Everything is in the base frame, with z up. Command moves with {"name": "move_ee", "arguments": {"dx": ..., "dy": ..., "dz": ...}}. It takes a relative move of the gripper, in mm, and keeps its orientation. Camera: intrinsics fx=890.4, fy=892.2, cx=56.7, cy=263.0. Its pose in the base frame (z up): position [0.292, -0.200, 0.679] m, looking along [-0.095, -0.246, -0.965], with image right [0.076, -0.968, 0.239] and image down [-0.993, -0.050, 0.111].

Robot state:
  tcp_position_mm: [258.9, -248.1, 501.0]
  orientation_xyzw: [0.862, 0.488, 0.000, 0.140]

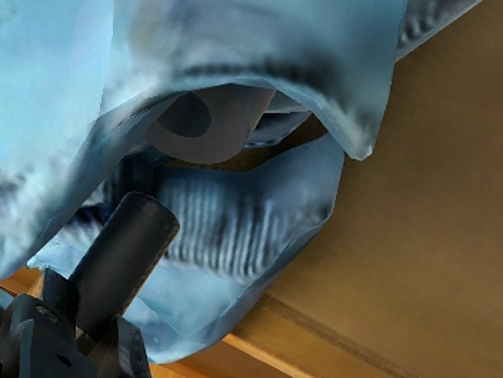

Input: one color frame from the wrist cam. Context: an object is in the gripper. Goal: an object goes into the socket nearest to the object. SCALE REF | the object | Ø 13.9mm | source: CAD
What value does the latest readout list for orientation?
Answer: [0.862, 0.488, 0.000, 0.140]
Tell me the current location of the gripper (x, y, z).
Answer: [258.9, -248.1, 501.0]
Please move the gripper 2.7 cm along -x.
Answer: {"name": "move_ee", "arguments": {"dx": -27.0, "dy": 0.0, "dz": 0.0}}
